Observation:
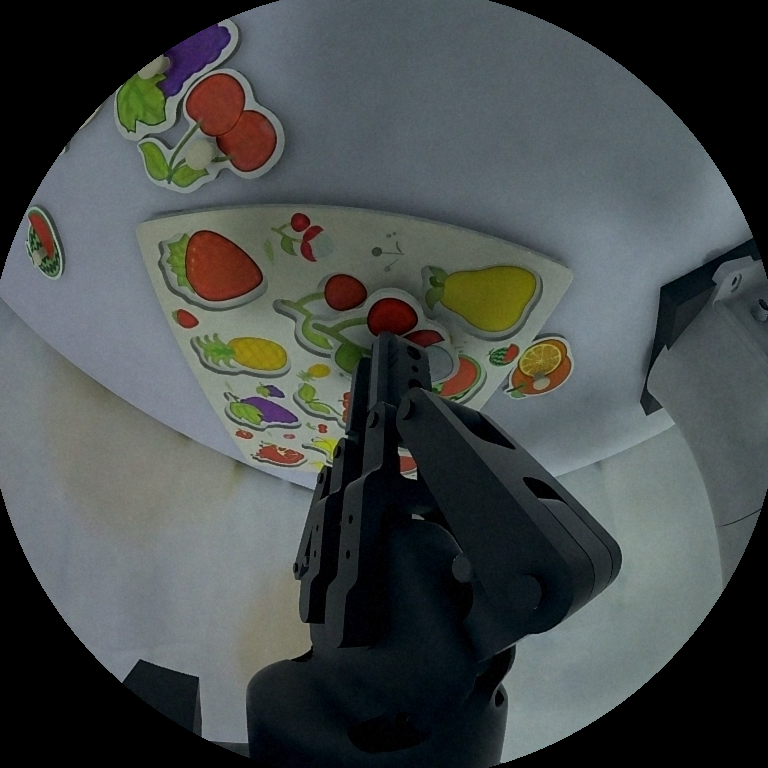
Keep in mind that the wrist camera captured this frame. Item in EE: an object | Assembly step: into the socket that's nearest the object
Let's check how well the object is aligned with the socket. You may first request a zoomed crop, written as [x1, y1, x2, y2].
[140, 60, 560, 480]
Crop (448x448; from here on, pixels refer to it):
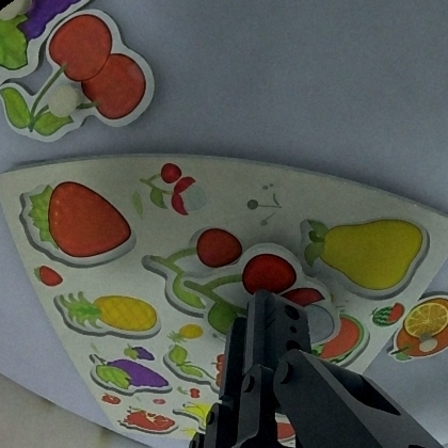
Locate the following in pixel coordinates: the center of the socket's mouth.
[219, 287]
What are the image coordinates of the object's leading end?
[265, 306]
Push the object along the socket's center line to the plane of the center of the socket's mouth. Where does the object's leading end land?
[265, 283]
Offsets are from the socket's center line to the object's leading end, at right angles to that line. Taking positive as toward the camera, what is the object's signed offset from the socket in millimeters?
+4 mm
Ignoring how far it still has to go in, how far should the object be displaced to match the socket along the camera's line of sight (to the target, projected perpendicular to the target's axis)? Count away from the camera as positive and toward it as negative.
+4 mm
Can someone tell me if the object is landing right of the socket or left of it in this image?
It's landing right of it.
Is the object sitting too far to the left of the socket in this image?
No
